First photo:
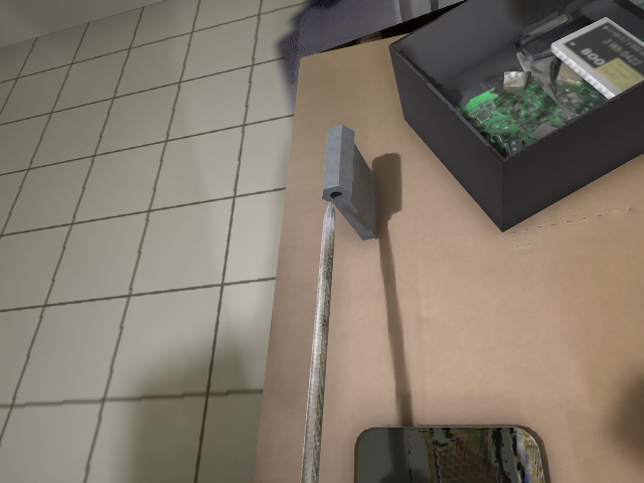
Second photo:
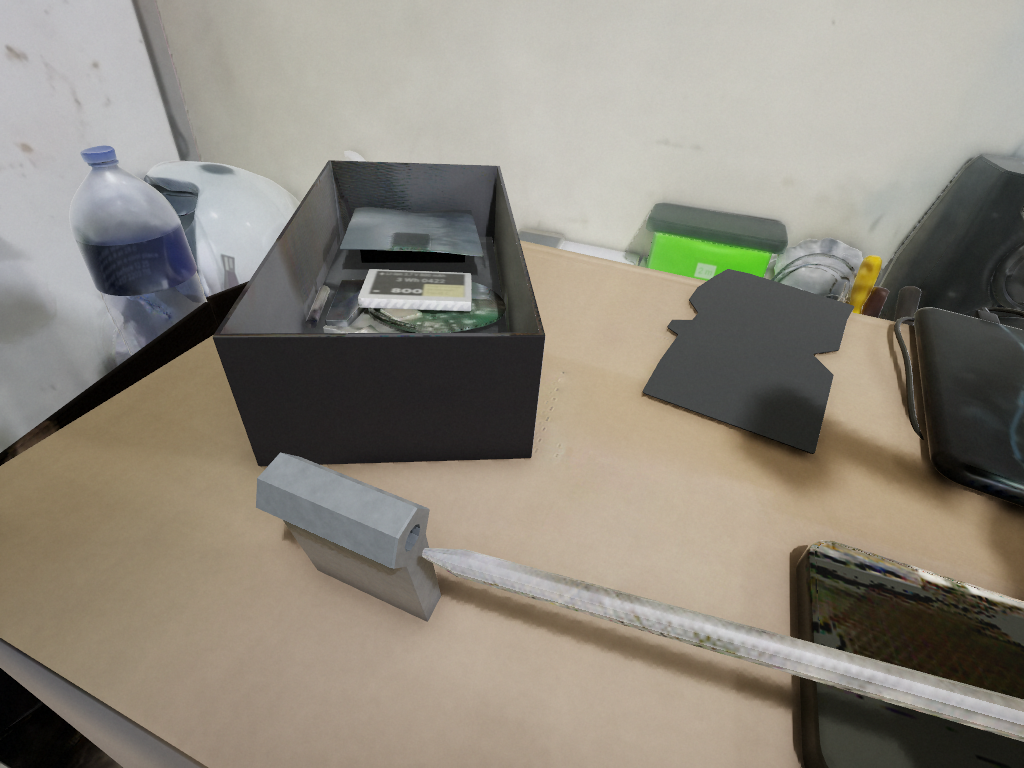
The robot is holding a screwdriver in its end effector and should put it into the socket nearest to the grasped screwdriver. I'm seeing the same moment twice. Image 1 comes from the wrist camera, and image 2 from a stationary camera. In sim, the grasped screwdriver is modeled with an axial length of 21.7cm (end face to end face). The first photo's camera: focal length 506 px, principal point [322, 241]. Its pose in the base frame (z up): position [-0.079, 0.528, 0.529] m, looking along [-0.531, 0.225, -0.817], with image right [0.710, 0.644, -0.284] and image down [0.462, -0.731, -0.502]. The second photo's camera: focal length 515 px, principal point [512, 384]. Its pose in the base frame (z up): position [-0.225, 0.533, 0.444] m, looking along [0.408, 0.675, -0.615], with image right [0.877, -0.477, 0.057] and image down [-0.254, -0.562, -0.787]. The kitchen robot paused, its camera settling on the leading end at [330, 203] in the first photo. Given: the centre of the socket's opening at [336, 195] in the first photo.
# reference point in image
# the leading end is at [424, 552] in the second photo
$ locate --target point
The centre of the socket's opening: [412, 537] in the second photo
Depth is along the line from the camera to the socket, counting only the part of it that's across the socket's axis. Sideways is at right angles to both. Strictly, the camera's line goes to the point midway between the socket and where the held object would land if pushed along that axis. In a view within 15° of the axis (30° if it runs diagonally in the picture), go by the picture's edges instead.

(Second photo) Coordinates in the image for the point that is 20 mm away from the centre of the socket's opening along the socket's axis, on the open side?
[496, 573]
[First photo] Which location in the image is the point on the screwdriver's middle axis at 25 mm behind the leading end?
[327, 245]
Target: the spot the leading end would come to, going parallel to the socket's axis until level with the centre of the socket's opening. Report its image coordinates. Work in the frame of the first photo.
[331, 195]
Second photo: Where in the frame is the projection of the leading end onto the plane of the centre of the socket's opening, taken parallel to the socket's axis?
[406, 545]
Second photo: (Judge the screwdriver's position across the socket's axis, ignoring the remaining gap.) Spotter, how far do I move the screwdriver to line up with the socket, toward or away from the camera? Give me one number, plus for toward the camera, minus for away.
-1.7 mm
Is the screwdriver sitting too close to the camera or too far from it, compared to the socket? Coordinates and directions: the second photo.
Too close
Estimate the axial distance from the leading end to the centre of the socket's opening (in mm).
4.4
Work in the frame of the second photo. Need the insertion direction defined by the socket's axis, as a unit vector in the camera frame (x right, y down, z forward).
[-0.92, -0.28, 0.28]
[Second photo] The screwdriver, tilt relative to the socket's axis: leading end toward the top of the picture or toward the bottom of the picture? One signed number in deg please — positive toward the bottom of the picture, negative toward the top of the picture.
6.7
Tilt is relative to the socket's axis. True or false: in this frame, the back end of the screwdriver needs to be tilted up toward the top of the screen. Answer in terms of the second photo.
False
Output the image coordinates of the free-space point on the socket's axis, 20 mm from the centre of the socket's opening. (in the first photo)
[334, 232]
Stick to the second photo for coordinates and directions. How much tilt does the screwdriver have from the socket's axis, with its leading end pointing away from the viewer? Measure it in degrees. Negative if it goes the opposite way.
6.5
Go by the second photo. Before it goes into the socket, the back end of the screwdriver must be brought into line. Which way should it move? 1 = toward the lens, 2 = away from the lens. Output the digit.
2
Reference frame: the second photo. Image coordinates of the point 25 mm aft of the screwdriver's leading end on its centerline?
[536, 583]
